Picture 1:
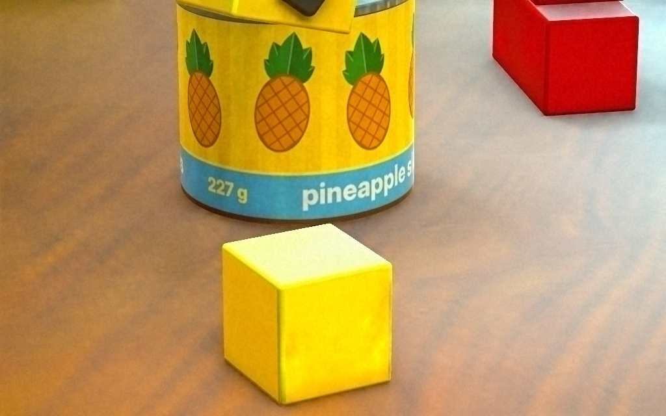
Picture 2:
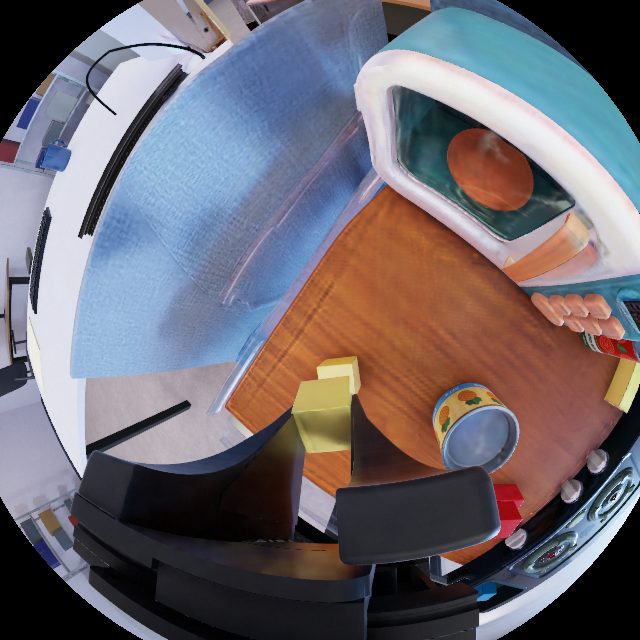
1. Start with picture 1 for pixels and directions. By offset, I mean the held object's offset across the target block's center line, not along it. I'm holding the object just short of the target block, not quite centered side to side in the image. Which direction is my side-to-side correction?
Rightward.
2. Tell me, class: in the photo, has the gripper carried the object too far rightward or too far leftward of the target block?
It has carried it too far leftward.
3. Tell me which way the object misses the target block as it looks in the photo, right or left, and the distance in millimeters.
Left, 9.6 millimeters
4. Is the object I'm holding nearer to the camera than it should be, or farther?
It's farther than it should be.
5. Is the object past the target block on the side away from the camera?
Yes
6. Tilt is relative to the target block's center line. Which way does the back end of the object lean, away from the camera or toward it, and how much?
Away from the camera, 14 degrees.
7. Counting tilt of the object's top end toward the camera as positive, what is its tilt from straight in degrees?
-14°
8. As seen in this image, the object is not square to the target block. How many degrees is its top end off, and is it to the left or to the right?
10 degrees, to the right
